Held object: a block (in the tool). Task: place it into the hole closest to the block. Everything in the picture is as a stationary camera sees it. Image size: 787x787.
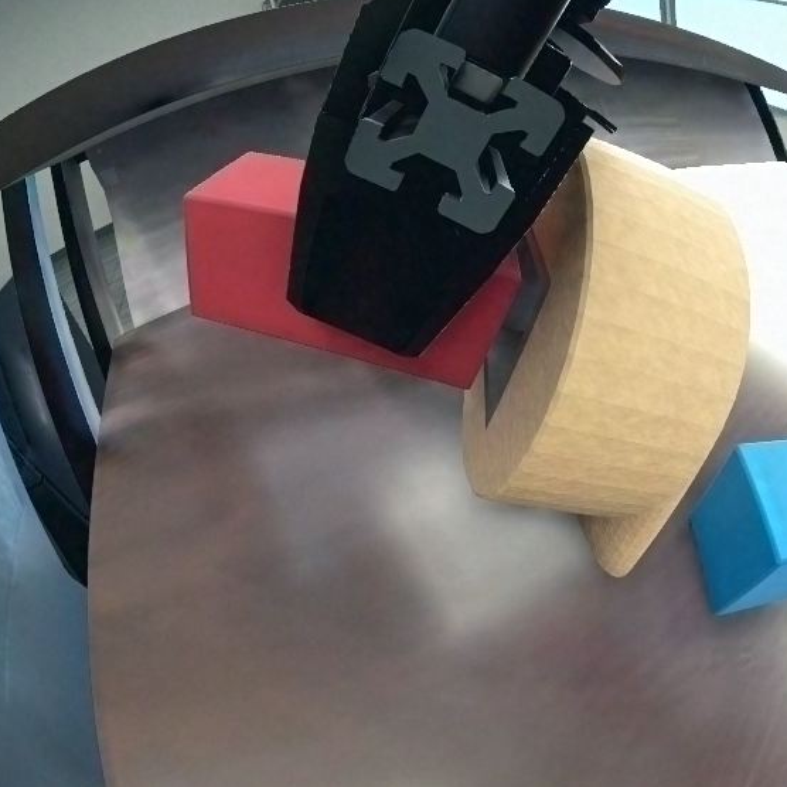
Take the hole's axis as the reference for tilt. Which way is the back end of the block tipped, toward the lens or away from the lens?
Toward the lens
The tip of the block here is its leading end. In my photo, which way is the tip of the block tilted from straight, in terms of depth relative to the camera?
Away from the camera
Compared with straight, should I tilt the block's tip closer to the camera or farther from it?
Closer to the camera.
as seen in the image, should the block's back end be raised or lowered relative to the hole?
it should be lowered.
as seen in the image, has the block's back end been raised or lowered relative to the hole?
it's been raised.
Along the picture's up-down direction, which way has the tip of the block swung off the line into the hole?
Downward
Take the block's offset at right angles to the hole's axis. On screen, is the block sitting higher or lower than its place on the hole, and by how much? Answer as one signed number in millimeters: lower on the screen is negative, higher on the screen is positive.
+1.3 mm
